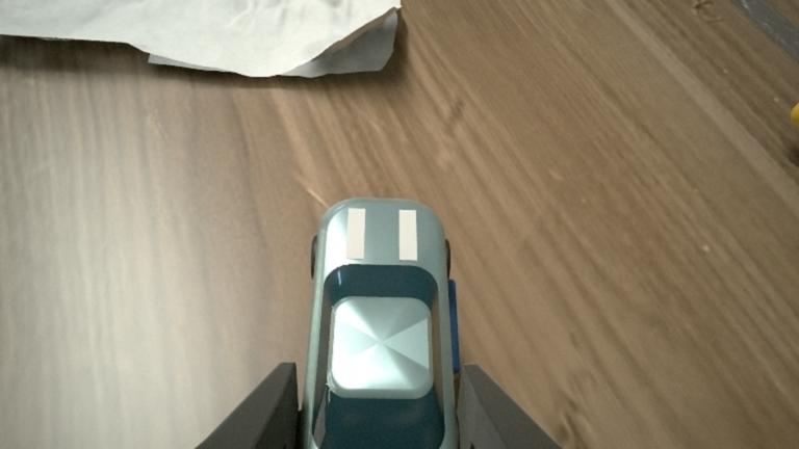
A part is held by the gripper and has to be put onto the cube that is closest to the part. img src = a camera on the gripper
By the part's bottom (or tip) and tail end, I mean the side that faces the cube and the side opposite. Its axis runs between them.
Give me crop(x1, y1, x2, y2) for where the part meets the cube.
crop(200, 89, 560, 449)
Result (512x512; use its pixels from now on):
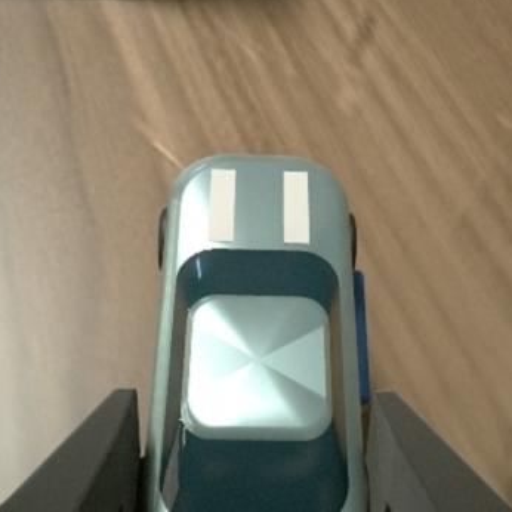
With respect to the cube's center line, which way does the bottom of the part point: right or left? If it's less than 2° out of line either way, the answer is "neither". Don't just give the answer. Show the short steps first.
Bottom at [254, 373]
20 mm back along its center line: [258, 316]
If it were straight, that would be at [272, 317]
The difference has a component of 14.0 px left
At about 7.15 px/mm, that's 14.0 / 7.15 = 2.0 mm
Its tail end leans asin(2.0 / 20) = 6° that way, so its bottom points right
So: right
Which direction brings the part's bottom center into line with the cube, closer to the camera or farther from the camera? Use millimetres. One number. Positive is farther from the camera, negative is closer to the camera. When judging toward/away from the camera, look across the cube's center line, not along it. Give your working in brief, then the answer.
Bottom at [254, 373], cube at [296, 326]
Gap along the axis ≈ 3.5 mm
Pushed straight on, it lands at [251, 381]
Its miss has a component of 67.6 px closer to the camera
Scale that way ≈ 5.5 px/mm
Offset = 67.6 / 5.5 = 12.3 mm
So: 12.3
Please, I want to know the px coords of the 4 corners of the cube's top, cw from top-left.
[224, 255], [365, 266], [374, 403], [217, 394]
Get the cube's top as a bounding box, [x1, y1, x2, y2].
[217, 255, 374, 403]
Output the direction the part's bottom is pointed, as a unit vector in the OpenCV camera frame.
[-0.06, 0.58, 0.82]
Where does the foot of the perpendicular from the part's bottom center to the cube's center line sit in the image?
[299, 317]
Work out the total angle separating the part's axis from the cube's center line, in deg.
6°
